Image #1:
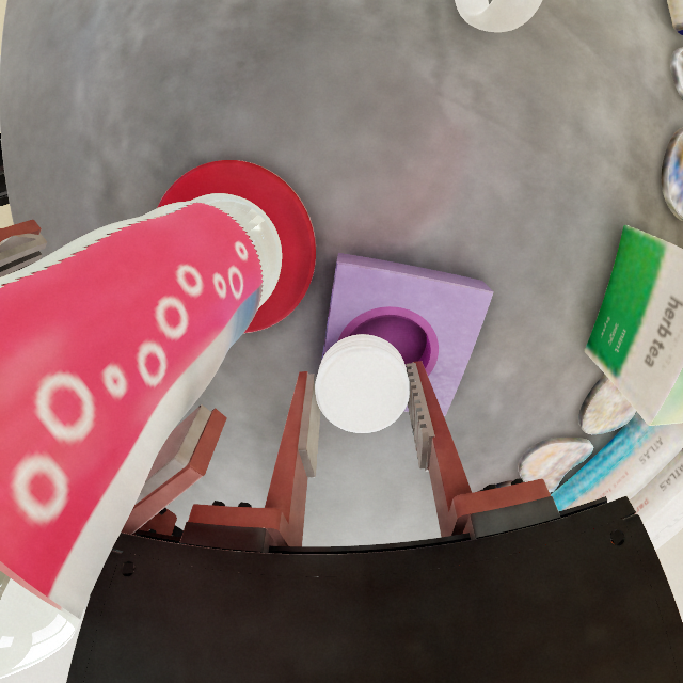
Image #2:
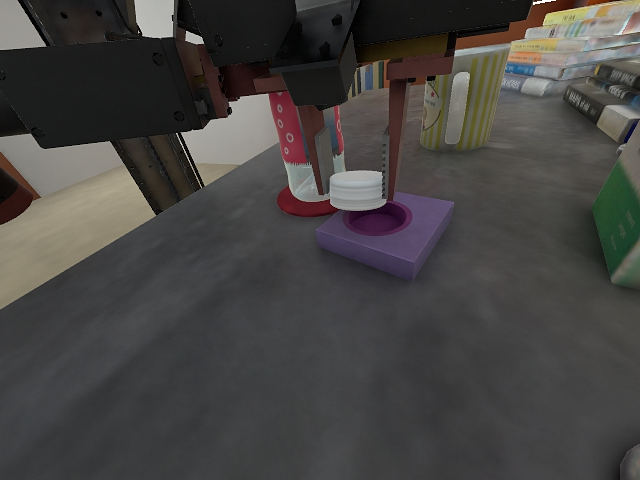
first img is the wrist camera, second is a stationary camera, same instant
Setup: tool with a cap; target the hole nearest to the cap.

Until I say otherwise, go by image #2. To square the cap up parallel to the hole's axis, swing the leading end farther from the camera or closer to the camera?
farther

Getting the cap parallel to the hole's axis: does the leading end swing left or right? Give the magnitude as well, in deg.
right, 3°

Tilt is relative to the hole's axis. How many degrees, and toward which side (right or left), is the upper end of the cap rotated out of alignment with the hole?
3° to the right
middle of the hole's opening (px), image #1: x=387, y=354
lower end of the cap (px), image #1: x=362, y=376
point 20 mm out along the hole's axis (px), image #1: x=391, y=378
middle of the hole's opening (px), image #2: x=376, y=215
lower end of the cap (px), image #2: x=357, y=202
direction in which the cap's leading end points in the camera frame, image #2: [0.06, 0.91, 0.42]
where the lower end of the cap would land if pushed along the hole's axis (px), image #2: x=358, y=216
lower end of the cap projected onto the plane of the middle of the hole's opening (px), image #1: x=362, y=361
